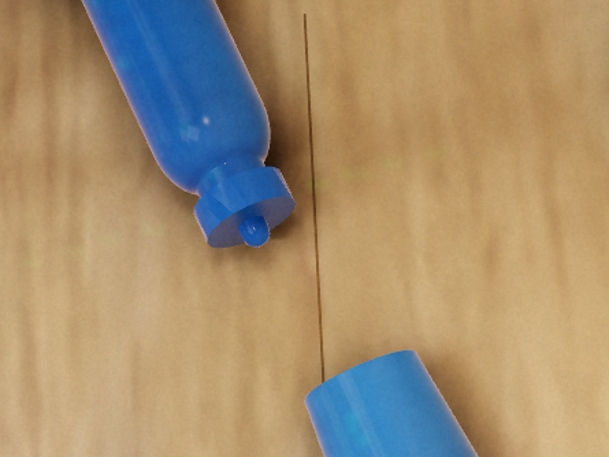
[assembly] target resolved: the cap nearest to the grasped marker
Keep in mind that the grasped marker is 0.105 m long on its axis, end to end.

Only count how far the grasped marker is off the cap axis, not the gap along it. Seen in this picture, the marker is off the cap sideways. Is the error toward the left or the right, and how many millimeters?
Toward the left, 4.3 mm

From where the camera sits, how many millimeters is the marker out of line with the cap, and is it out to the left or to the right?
4.3 mm, to the left

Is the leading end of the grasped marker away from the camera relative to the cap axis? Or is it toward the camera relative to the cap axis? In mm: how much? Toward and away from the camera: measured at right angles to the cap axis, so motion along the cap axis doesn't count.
0.6 mm away

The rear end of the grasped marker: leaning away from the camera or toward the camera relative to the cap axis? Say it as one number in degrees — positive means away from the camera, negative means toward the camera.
0

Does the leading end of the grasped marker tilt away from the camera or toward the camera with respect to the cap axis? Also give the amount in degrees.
0°

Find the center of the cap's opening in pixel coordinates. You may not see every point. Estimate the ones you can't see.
[358, 376]

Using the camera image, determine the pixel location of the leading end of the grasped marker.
[261, 245]

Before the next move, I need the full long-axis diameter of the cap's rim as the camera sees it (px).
112

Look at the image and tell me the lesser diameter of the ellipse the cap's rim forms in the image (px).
20

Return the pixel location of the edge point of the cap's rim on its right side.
[410, 353]

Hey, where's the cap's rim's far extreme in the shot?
[362, 385]

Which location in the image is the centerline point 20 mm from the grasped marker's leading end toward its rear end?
[204, 123]

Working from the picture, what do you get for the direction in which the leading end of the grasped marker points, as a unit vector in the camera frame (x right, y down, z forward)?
[0.36, 0.89, -0.27]

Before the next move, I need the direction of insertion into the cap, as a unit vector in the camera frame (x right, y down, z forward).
[0.35, 0.90, -0.27]

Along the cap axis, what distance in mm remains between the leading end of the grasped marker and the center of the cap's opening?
21.9 mm

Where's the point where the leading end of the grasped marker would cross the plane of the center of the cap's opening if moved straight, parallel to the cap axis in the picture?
[328, 390]

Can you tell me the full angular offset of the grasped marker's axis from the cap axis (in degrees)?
0
